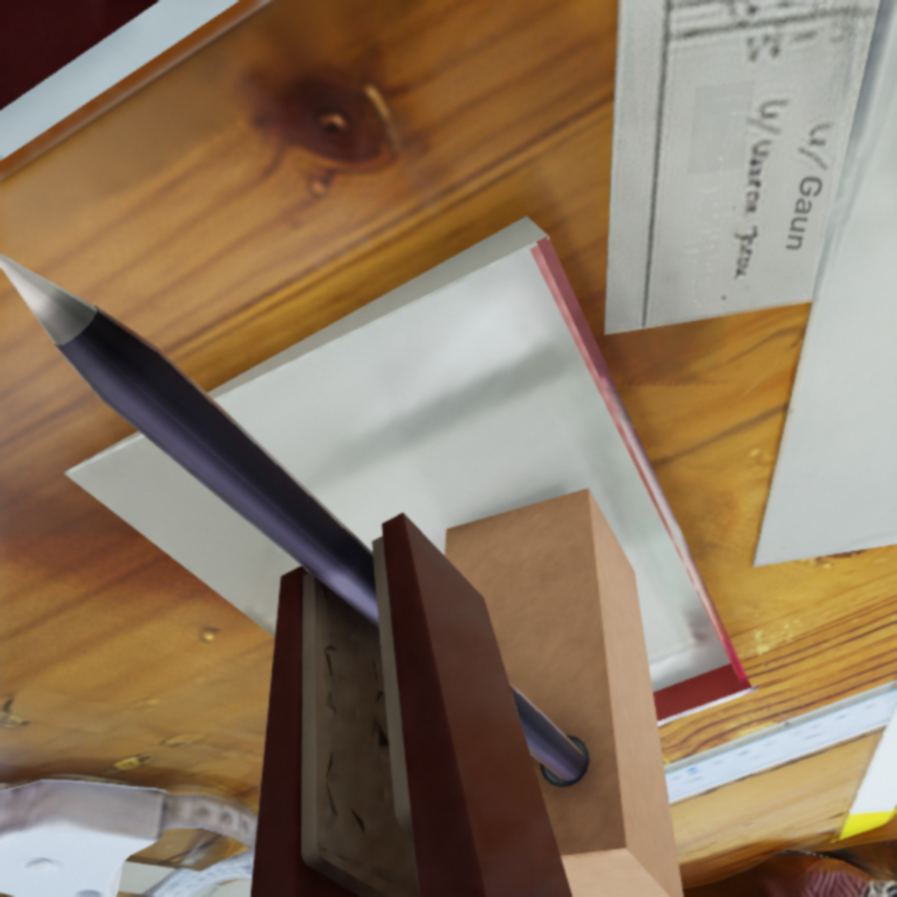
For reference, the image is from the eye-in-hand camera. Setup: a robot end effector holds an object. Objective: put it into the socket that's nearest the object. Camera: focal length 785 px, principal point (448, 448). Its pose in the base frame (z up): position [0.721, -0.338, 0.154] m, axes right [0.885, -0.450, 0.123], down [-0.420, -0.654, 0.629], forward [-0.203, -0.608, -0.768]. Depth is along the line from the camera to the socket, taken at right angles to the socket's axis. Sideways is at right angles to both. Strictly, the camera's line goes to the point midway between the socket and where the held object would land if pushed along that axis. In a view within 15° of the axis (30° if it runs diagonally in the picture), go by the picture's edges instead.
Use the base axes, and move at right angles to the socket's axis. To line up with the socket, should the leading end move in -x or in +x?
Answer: -x
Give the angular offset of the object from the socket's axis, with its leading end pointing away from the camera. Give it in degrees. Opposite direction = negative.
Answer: 0
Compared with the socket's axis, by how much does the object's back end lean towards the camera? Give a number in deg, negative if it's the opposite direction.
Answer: 0
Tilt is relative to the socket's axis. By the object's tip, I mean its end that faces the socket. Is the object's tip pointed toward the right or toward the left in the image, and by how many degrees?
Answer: Toward the right, 4°
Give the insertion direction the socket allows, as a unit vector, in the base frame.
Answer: [0.00, -1.00, 0.00]
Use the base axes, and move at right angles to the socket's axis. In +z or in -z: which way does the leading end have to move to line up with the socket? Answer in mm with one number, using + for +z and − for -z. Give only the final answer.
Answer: -2
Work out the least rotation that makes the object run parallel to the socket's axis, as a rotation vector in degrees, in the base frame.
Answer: [-2, 0, -3]
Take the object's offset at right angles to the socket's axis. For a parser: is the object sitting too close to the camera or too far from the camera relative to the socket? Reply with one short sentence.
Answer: It is too close to the camera.
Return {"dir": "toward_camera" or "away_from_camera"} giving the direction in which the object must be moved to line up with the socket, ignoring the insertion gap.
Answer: {"dir": "away_from_camera"}
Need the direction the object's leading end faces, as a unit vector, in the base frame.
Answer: [0.06, -1.00, -0.03]
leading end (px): (571, 765)
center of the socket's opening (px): (564, 760)
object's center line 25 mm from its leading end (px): (514, 715)
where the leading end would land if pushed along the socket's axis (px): (572, 766)
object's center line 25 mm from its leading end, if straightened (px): (521, 707)
